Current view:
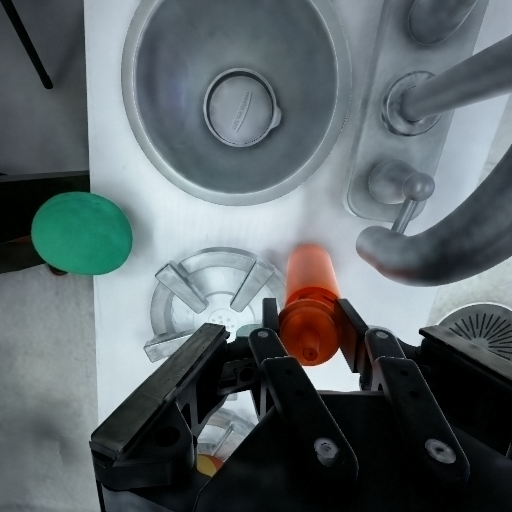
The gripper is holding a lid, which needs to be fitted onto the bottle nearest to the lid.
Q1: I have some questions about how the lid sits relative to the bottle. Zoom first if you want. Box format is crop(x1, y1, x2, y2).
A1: crop(220, 260, 380, 420)
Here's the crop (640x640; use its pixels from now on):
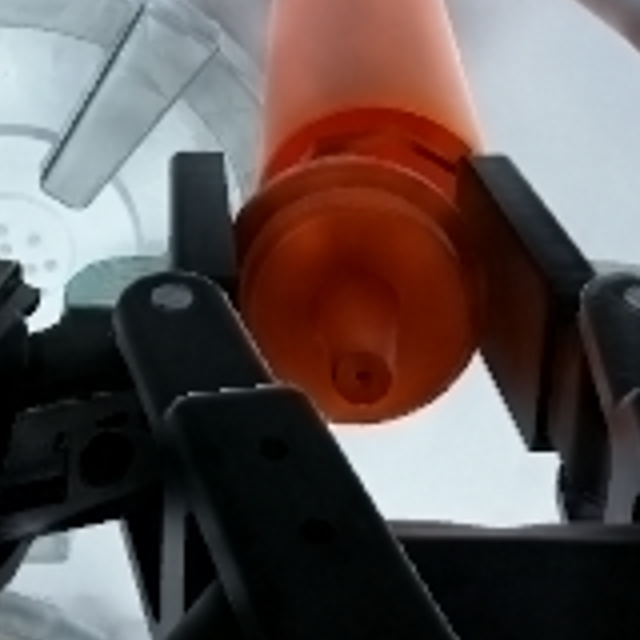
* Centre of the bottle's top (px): (376, 225)
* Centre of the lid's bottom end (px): (348, 283)
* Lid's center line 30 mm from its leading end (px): (378, 372)
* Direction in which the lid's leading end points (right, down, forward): [0.07, -0.07, 1.00]
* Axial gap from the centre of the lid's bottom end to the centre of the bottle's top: 14.5 mm
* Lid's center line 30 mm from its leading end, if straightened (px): (374, 432)
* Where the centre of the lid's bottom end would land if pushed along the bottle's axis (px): (339, 229)
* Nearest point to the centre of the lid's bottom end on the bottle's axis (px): (388, 279)

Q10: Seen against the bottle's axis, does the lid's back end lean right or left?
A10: Right

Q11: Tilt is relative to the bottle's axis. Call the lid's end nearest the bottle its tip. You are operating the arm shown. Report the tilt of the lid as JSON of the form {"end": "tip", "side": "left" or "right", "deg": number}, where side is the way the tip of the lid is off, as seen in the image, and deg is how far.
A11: {"end": "tip", "side": "left", "deg": 3.3}

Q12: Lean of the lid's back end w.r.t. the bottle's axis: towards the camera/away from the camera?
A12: Towards
